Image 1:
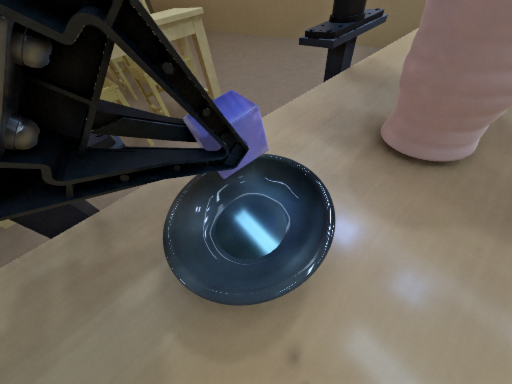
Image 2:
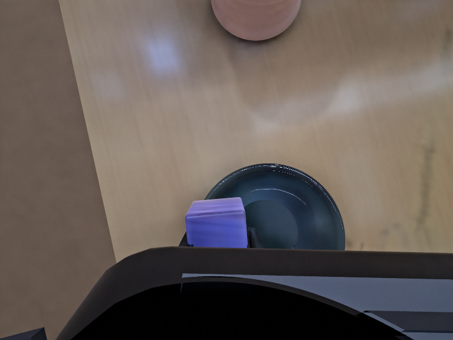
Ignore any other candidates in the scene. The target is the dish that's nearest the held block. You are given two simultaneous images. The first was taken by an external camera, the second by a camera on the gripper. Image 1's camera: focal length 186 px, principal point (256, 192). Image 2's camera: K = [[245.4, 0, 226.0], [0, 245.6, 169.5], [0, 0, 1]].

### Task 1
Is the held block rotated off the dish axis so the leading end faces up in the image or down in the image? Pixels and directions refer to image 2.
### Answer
up
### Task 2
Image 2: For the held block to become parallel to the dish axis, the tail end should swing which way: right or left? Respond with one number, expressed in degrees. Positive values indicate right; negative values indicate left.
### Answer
-1
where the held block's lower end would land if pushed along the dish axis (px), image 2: (220, 221)
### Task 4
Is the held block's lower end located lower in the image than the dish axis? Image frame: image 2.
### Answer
no
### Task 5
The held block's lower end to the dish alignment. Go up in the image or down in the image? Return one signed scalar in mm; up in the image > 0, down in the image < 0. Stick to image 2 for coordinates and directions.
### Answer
-10.6
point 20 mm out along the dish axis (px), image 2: (274, 249)
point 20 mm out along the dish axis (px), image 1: (237, 182)
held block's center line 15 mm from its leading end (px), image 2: (218, 236)
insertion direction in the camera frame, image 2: [0.02, 0.03, 1.00]
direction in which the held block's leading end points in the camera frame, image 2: [-0.01, -0.11, 0.99]
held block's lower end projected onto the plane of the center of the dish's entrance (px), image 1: (240, 168)
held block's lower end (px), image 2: (219, 225)
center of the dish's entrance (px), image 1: (245, 206)
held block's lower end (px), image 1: (236, 153)
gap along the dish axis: 12.3 mm
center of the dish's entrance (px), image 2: (268, 239)
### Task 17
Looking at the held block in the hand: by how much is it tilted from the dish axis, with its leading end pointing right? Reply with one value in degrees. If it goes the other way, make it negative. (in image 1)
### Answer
7
